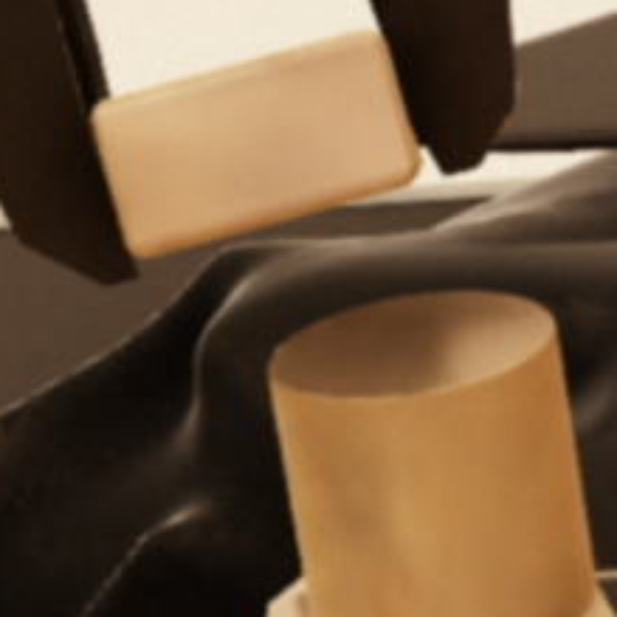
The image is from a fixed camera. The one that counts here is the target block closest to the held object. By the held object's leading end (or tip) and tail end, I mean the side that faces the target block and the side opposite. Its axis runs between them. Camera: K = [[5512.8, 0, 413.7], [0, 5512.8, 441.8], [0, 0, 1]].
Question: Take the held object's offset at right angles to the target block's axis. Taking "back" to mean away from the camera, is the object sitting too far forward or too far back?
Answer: too far back
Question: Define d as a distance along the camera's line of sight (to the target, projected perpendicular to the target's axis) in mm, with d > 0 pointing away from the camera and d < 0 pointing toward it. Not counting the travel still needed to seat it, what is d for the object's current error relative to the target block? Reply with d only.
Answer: 9.8
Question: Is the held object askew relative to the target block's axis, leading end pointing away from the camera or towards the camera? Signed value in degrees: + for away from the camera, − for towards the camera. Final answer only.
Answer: -17.7
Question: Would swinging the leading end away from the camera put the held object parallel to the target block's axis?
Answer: yes
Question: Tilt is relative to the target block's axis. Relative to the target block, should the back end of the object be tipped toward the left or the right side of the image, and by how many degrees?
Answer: Toward the right side, 5.6 degrees
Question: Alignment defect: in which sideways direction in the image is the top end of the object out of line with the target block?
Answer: Left
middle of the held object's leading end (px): x=286, y=216
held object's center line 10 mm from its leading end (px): x=260, y=120
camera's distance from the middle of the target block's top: 55.2 cm
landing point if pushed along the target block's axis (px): x=306, y=327
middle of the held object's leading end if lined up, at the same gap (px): x=391, y=229
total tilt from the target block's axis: 18.6 deg
